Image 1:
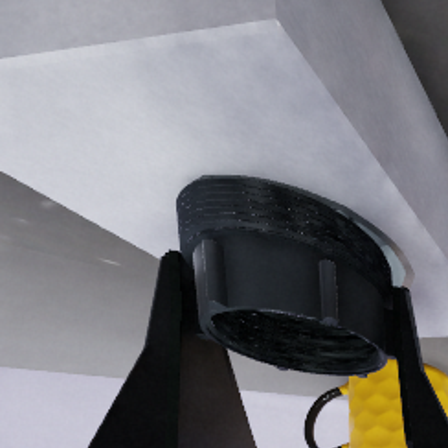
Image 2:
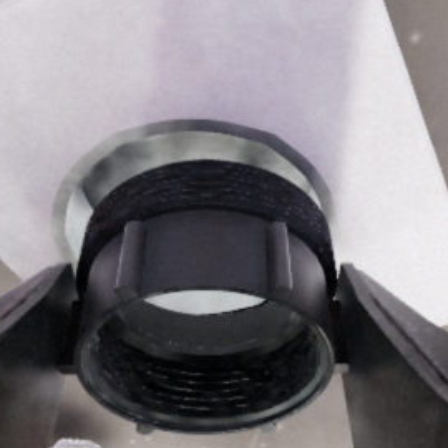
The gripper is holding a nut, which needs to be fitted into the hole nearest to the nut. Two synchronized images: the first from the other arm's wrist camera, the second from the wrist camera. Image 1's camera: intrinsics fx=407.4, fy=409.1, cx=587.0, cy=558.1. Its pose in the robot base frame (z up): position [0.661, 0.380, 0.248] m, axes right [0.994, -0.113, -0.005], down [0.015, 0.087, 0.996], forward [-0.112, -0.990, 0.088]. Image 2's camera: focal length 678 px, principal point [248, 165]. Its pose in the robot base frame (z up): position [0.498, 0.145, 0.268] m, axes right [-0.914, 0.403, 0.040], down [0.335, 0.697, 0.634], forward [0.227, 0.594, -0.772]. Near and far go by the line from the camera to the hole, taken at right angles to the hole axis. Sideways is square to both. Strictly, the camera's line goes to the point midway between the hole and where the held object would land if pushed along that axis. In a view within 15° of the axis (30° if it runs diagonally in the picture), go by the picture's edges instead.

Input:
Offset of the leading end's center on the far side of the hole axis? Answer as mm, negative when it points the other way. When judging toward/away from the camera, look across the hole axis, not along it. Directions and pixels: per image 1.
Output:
-3.4

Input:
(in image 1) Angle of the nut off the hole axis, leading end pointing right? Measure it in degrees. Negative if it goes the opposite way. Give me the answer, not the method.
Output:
-1

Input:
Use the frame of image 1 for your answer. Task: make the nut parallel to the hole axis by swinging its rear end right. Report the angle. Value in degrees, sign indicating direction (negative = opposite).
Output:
-1

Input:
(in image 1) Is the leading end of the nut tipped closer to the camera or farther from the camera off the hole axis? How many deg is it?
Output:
1° farther

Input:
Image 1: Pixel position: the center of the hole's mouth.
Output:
[311, 254]

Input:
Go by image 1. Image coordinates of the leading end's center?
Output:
[295, 246]

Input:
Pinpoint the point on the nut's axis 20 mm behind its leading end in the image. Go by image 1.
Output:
[299, 309]

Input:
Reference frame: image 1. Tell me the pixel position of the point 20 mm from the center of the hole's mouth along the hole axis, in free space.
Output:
[314, 316]

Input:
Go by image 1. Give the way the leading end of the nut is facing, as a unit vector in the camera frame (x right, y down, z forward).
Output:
[-0.01, -1.00, -0.08]

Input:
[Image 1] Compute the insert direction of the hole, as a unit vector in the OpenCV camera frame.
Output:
[0.01, -1.00, -0.09]

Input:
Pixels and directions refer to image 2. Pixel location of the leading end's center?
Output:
[210, 248]

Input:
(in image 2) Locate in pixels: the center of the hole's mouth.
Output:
[195, 233]

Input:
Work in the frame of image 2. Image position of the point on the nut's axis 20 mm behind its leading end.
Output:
[208, 319]

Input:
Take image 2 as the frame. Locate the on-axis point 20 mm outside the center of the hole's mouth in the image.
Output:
[193, 302]

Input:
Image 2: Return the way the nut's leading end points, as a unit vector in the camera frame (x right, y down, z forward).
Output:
[-0.02, -0.65, 0.76]

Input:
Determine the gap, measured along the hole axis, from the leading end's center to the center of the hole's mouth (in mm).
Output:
0.7

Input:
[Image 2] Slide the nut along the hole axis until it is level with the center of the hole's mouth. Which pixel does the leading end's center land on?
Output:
[210, 246]

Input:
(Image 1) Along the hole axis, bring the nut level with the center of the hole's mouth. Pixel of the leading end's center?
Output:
[295, 244]
